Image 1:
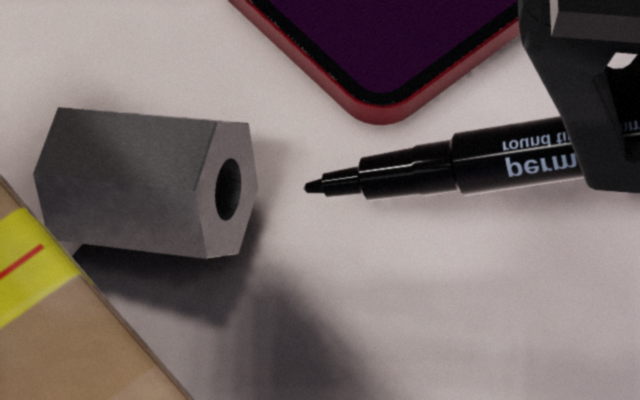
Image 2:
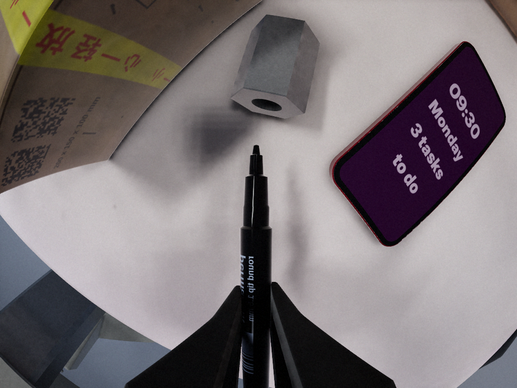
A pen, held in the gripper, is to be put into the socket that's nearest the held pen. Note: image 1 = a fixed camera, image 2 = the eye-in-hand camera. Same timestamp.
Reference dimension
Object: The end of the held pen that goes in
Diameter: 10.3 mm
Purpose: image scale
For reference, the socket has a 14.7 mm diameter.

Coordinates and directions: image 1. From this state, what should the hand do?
Tilt the pen's tail end 14° toward the bottom of the picture and 4° nearer to the camera, pivoting on its leading end. Shift the pen 0.2 cm toward the bottom of the picture and 0.3 cm further from the camera. Then push it straight in.
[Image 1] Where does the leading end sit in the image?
[303, 188]
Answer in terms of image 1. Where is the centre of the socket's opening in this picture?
[228, 189]
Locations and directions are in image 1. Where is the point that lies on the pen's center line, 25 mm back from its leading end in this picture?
[408, 172]
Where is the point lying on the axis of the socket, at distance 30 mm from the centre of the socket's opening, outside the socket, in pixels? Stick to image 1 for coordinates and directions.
[347, 202]
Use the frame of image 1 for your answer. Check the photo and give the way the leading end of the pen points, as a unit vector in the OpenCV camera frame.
[-0.95, 0.15, 0.28]
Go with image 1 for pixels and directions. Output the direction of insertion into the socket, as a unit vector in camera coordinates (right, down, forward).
[-0.93, -0.10, 0.35]
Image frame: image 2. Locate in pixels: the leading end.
[256, 143]
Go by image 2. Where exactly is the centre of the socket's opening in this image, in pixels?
[266, 105]
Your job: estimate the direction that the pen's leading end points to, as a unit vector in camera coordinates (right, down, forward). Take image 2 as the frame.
[0.00, -1.00, 0.03]
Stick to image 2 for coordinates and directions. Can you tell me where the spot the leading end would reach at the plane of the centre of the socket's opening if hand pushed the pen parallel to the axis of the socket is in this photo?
[267, 102]
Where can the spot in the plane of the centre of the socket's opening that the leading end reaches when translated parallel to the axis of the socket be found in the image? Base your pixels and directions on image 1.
[224, 180]
